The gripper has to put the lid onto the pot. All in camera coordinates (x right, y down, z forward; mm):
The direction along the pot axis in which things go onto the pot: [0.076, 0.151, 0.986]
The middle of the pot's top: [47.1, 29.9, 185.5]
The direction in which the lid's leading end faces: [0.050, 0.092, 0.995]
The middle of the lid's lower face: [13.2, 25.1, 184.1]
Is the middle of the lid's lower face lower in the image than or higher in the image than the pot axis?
higher
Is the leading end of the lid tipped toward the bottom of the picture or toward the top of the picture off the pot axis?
up
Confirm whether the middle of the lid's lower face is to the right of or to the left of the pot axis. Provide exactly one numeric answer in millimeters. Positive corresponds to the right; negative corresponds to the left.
-33.6
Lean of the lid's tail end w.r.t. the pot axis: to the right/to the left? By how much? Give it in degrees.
right, 2 degrees
